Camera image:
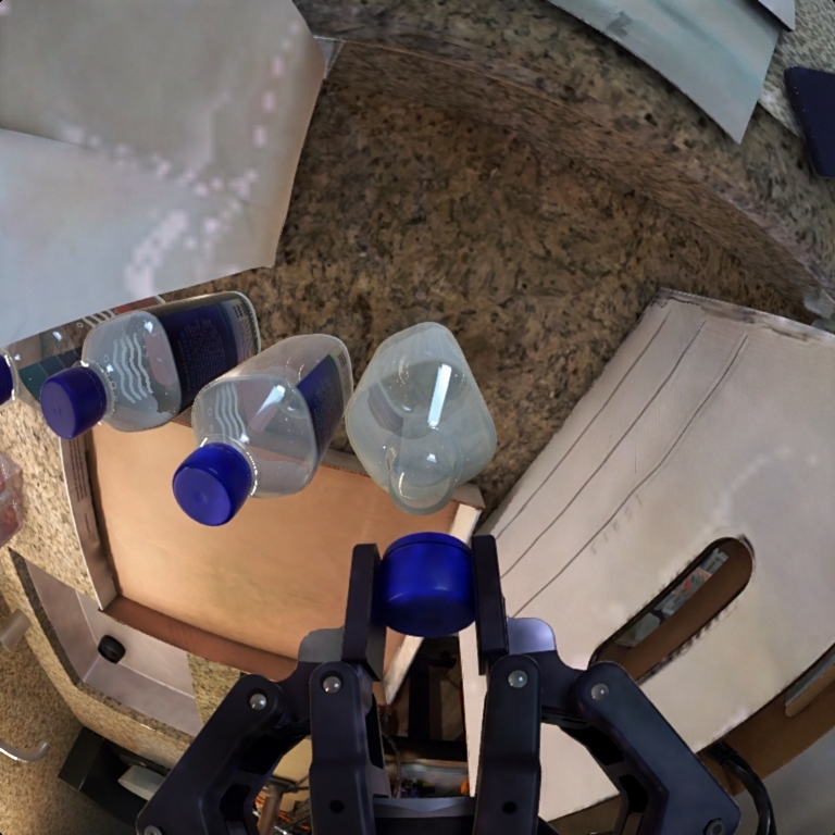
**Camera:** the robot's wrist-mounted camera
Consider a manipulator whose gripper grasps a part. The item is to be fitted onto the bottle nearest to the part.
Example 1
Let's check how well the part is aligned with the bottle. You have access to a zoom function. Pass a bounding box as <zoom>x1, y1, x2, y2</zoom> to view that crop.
<zoom>330, 460, 570, 700</zoom>
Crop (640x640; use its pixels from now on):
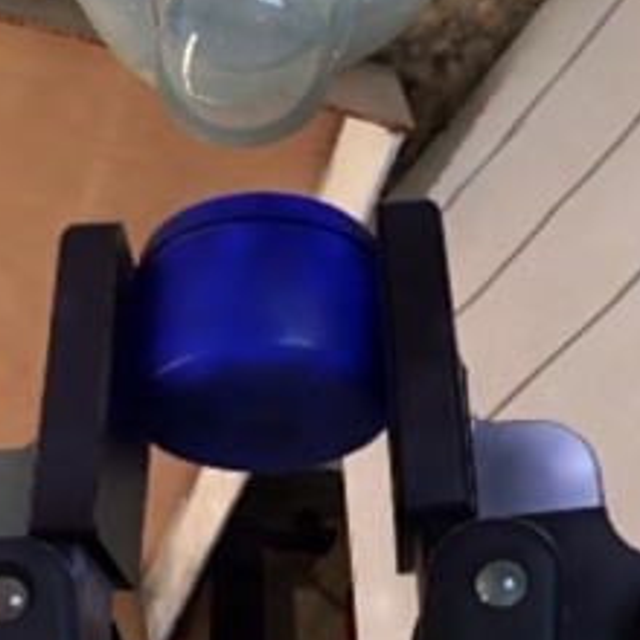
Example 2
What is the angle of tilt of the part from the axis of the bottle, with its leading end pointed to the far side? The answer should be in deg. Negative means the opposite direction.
-12.6
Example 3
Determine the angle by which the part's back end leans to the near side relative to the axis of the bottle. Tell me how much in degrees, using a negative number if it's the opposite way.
-12.6
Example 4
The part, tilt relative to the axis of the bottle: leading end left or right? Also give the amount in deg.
0.2° right
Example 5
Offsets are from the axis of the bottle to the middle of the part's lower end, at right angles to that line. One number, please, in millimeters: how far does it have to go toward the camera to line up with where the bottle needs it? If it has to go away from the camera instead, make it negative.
+12.0 mm
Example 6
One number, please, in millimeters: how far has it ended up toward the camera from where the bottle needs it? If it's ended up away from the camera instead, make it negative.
-12.0 mm
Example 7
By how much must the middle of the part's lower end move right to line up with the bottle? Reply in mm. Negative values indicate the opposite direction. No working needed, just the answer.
-2.1
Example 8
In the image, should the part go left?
Yes
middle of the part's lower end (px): (260, 264)
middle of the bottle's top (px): (242, 77)
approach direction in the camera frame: [0.01, -0.36, 0.93]
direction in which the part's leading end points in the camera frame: [0.01, -0.55, 0.83]
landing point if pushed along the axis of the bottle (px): (259, 152)
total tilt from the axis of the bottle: 12.6°
